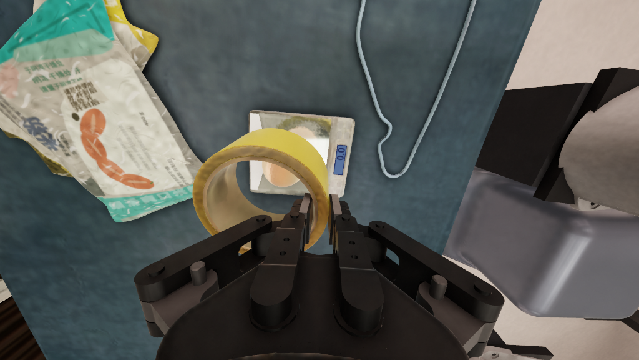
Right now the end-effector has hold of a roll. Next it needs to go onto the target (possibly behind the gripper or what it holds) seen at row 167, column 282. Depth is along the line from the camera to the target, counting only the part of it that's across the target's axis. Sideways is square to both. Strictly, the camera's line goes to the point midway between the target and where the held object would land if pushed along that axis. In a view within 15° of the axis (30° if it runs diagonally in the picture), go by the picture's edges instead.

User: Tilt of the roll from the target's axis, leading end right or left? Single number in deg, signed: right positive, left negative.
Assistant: 0
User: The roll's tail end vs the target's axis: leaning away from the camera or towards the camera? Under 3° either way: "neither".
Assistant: Away
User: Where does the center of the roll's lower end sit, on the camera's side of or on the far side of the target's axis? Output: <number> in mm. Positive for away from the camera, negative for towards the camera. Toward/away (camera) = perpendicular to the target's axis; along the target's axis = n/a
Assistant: 12.2
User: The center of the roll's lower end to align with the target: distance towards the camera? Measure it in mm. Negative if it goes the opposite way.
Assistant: 12.2
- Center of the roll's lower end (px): (276, 180)
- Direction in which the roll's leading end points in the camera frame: [0.04, -0.44, 0.90]
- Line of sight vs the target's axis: 18°
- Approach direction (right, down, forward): [-0.03, -0.34, 0.94]
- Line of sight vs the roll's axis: 30°
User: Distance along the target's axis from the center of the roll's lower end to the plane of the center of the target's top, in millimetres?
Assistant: Can't tell exactly from this far: roughly 0 to 22 mm. A closer look would help.
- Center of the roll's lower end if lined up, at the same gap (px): (281, 169)
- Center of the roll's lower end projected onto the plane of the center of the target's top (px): (278, 177)
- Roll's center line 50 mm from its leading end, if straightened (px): (265, 202)
